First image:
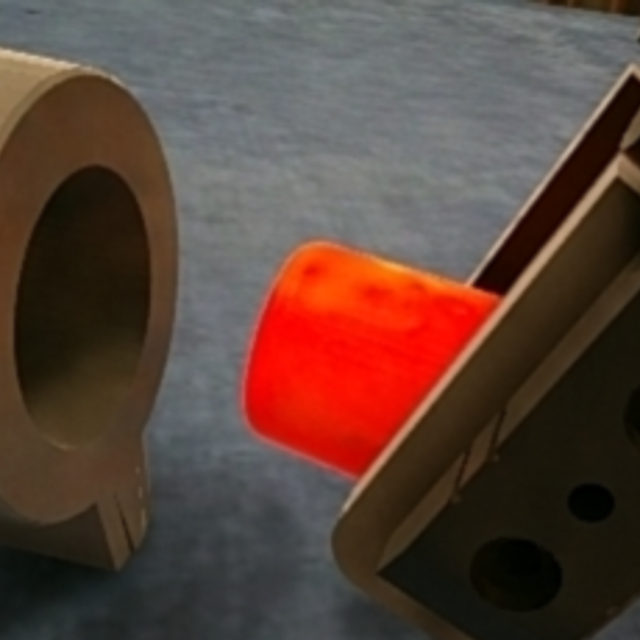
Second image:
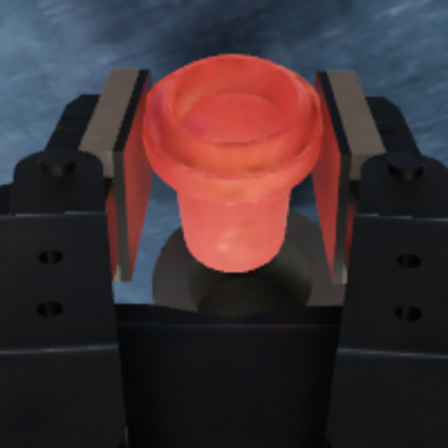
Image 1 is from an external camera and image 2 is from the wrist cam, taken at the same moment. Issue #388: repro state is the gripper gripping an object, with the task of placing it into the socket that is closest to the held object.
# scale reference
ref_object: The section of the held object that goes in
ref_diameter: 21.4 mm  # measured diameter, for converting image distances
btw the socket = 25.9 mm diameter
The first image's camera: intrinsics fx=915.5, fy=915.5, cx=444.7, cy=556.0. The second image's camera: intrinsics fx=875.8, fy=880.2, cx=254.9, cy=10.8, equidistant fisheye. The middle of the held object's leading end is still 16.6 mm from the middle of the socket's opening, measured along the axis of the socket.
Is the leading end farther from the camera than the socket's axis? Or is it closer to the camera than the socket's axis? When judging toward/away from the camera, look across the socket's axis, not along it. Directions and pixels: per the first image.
farther
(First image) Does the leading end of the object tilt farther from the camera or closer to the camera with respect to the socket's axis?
closer
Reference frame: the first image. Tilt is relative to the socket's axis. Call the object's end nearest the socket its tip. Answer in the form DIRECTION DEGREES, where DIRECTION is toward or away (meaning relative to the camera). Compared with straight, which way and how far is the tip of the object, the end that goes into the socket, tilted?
toward 4
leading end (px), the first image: [273, 335]
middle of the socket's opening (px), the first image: [91, 312]
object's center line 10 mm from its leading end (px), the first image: [372, 371]
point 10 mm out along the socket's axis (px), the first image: [194, 335]
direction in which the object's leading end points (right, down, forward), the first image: [-0.94, -0.34, -0.04]
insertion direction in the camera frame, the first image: [-0.97, -0.22, 0.05]
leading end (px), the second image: [234, 238]
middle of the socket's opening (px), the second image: [250, 280]
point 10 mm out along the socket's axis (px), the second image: [250, 255]
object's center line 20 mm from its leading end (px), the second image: [233, 164]
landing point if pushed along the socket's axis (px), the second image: [235, 280]
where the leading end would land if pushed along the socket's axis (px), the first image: [107, 298]
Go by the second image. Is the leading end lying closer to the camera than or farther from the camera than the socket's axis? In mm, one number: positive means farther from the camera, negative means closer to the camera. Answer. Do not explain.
-0.2
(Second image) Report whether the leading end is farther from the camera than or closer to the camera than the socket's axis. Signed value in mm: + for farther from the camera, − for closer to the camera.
-0.2
